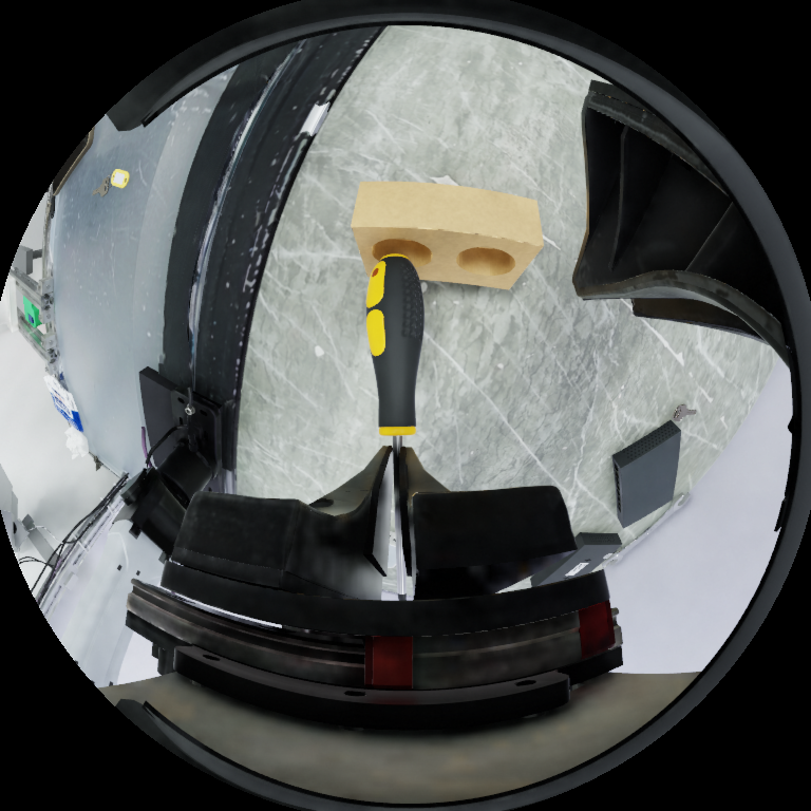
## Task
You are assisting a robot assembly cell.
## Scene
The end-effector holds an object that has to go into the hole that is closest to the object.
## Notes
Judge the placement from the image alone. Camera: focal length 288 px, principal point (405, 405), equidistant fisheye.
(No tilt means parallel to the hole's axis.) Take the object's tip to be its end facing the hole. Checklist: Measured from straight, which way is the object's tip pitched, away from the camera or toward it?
The tip is pitched 5° away from the camera.
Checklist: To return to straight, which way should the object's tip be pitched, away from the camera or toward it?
The tip should be pitched 5° toward the camera.
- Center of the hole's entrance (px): (402, 254)
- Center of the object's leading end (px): (394, 260)
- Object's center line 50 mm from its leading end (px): (395, 338)
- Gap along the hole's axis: 4 mm
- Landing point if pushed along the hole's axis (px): (395, 255)
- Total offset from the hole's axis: 4 mm
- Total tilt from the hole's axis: 7°
